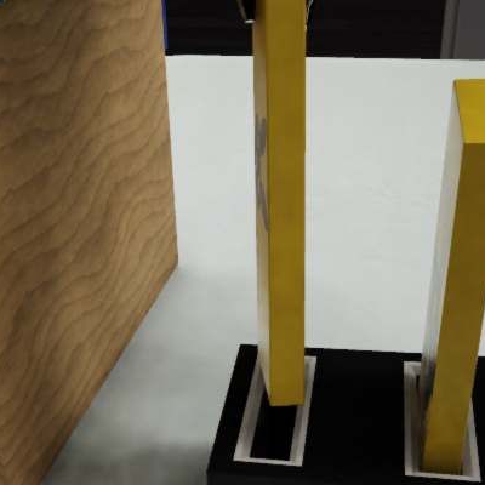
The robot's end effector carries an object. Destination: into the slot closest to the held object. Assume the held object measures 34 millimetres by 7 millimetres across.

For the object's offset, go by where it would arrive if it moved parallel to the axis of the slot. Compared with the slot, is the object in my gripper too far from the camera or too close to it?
It's too far from the camera.

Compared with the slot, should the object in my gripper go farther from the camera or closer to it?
It should go closer to the camera.

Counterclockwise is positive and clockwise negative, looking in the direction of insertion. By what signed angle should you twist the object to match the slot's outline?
-11.4°

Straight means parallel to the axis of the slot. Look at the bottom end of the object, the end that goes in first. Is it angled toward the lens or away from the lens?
toward

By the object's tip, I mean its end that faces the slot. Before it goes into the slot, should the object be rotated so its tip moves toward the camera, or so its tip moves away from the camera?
It should be rotated so its tip moves away from the camera.
